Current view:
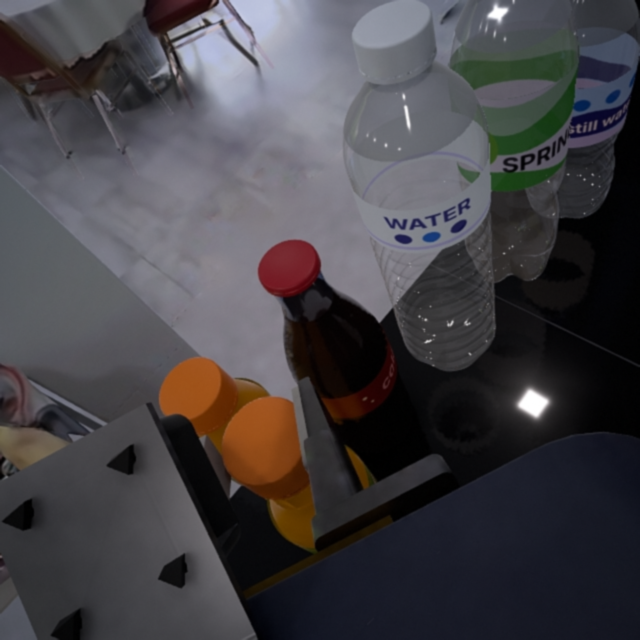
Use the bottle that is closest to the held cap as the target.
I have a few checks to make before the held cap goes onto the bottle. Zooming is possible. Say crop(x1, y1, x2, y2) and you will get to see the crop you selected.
crop(210, 390, 360, 540)
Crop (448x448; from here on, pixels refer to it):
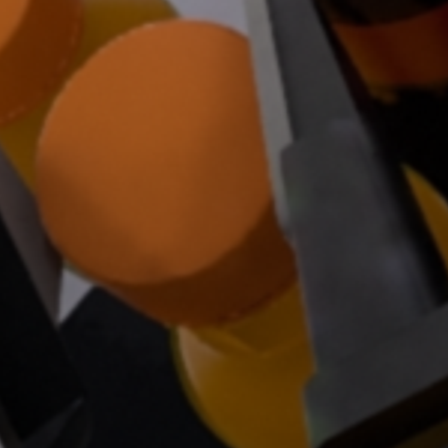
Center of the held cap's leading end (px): (214, 193)
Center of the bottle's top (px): (228, 225)
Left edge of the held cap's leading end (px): (93, 205)
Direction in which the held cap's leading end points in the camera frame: [0.30, 0.52, 0.80]
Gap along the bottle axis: 13.6 mm
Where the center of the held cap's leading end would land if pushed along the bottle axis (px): (251, 225)
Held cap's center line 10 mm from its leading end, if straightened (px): (183, 167)
